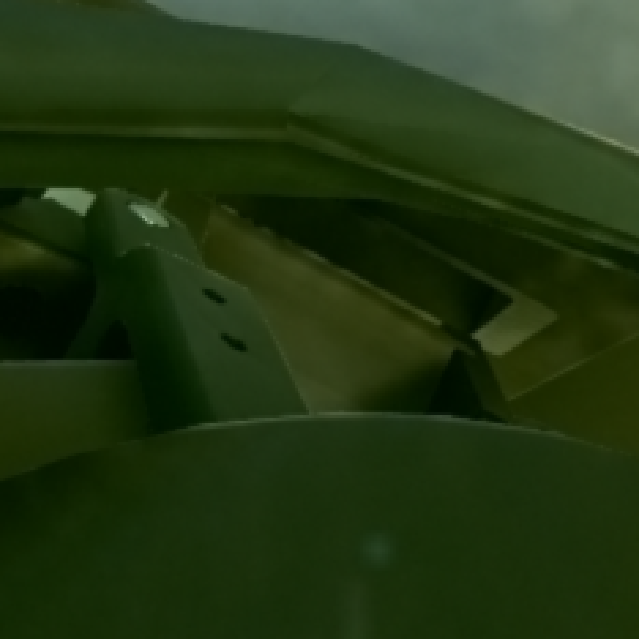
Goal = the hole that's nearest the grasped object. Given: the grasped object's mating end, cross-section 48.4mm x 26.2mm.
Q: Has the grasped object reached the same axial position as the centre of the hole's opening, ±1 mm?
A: no
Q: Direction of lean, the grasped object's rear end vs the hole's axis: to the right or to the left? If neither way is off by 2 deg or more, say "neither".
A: neither
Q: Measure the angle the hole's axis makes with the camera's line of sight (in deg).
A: 74 deg
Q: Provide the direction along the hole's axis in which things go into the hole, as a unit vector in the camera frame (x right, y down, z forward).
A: [0.45, -0.84, 0.31]
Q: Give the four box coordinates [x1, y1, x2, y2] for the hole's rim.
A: [195, 127, 516, 336]
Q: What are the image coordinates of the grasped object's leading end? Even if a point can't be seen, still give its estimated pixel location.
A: x=320, y=285
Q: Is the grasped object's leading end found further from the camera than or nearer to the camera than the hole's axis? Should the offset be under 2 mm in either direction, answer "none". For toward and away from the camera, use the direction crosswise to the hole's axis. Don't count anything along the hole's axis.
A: nearer
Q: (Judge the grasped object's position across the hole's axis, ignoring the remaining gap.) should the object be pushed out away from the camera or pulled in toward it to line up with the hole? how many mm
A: pushed out away from the camera, 7.8 mm
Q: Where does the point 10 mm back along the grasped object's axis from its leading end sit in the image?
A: x=290, y=342
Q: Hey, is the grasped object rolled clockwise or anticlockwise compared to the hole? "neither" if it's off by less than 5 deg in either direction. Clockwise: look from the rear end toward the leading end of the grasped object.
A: clockwise
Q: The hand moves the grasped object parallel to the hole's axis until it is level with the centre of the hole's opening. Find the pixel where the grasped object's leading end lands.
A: x=351, y=228
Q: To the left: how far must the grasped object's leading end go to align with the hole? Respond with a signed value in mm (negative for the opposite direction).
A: +0.1
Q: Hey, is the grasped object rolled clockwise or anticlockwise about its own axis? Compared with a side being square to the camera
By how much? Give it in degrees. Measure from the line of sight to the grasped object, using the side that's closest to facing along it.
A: clockwise, 9 deg
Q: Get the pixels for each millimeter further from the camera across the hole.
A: 1.7
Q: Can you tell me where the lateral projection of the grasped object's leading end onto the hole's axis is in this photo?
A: x=314, y=295
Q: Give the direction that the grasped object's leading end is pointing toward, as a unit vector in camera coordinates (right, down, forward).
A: [0.42, -0.83, 0.38]
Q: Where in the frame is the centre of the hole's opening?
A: x=344, y=240
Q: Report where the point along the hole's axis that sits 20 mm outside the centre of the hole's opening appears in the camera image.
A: x=284, y=349
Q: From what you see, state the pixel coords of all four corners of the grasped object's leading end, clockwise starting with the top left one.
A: x=199, y=182, x=483, y=351, x=420, y=372, x=168, y=225
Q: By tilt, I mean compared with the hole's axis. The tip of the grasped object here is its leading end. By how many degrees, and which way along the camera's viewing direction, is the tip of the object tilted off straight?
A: 4° away from the camera
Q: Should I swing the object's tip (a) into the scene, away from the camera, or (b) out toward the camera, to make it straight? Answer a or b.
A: b
